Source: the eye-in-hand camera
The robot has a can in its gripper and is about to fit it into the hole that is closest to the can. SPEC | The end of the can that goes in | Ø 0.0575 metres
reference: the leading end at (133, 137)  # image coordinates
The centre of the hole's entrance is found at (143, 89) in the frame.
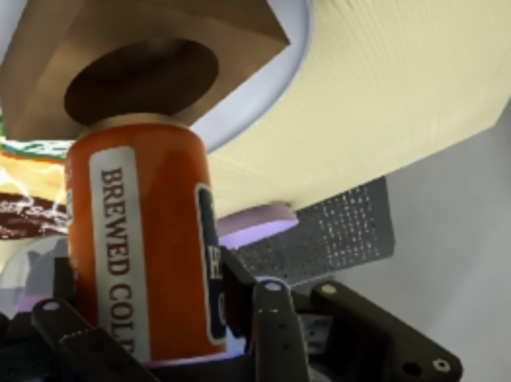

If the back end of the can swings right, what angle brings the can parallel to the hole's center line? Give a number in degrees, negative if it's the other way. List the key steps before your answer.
Leading end at (133, 137)
50 mm back along its center line: (144, 259)
If it were straight, that would be at (165, 255)
The difference has a component of 20.8 px left
At about 2.62 px/mm, that's 20.8 / 2.62 = 7.9 mm
Its back end leans asin(7.9 / 50) = 9° that way, so its leading end points right
Answer: 9

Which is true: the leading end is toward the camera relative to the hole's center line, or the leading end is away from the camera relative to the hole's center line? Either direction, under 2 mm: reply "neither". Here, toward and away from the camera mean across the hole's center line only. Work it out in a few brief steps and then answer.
Leading end at (133, 137), hole at (143, 89)
Gap along the axis ≈ 5.8 mm
Pushed straight in, it lands at (129, 125)
Its miss has a component of 30.2 px away from the camera
Scale that way ≈ 1.18 px/mm
Offset = 30.2 / 1.18 = 25.6 mm
Answer: away

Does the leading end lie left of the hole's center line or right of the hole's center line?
left

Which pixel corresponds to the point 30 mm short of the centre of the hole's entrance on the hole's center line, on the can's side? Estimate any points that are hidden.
(167, 164)

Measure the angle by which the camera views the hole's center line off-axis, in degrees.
60 degrees
